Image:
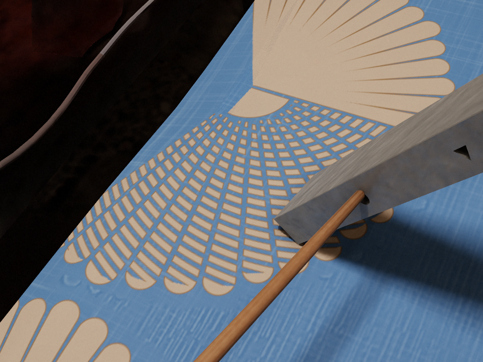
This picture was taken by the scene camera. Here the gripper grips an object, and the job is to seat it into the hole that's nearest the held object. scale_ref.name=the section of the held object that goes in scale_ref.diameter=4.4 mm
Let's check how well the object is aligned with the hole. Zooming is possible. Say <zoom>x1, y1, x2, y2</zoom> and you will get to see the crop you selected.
<zoom>310, 160, 410, 260</zoom>
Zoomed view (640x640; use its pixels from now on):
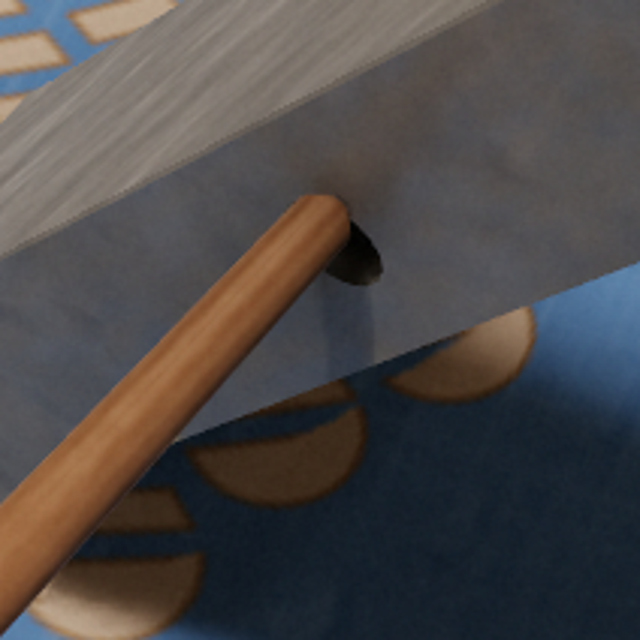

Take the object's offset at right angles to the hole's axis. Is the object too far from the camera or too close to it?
Too close to the camera, by 3 mm.

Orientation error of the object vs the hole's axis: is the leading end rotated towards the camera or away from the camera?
Away

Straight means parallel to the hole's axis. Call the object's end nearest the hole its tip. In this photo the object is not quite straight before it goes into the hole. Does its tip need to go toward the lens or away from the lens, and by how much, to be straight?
Toward the lens, 4.3°
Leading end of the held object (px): [333, 209]
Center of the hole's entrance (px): [333, 243]
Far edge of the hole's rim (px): [314, 264]
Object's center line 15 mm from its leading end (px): [180, 374]
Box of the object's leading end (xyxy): [305, 184, 360, 234]
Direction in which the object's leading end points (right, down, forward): [0.65, -0.61, 0.46]
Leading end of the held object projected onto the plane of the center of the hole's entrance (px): [335, 206]
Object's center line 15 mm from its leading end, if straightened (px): [180, 387]
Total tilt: 4.6 degrees
